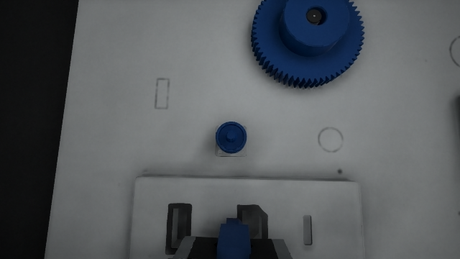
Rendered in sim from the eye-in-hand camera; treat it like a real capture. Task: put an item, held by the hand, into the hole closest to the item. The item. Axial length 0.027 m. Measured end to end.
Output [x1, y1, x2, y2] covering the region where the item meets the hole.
[190, 159, 290, 259]
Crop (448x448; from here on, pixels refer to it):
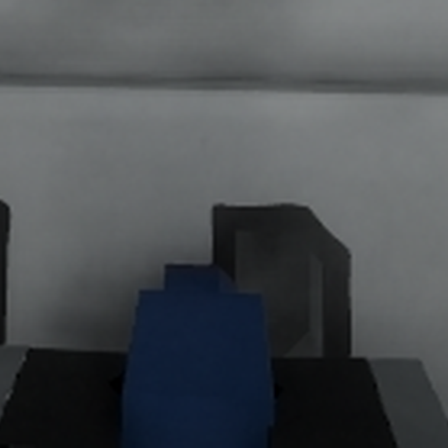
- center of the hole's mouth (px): (279, 318)
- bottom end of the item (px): (199, 341)
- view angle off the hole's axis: 21 deg
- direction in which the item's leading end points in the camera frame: [0.04, 0.00, 1.00]
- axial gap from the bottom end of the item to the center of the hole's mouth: 1.1 mm
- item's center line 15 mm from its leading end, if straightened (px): (200, 411)
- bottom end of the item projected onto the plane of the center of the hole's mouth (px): (199, 337)

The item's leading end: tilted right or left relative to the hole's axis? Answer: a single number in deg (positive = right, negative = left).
+2

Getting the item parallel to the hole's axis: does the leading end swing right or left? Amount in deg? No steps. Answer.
left, 2 deg

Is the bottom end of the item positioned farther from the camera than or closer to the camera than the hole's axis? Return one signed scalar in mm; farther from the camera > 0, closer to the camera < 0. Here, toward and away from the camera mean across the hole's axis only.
+1.0

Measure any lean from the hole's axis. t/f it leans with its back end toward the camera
false

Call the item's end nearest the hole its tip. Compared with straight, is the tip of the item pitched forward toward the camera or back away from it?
The tip is pitched forward toward the camera.

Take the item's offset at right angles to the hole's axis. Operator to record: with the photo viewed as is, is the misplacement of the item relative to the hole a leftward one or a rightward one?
Leftward
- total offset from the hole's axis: 9.1 mm
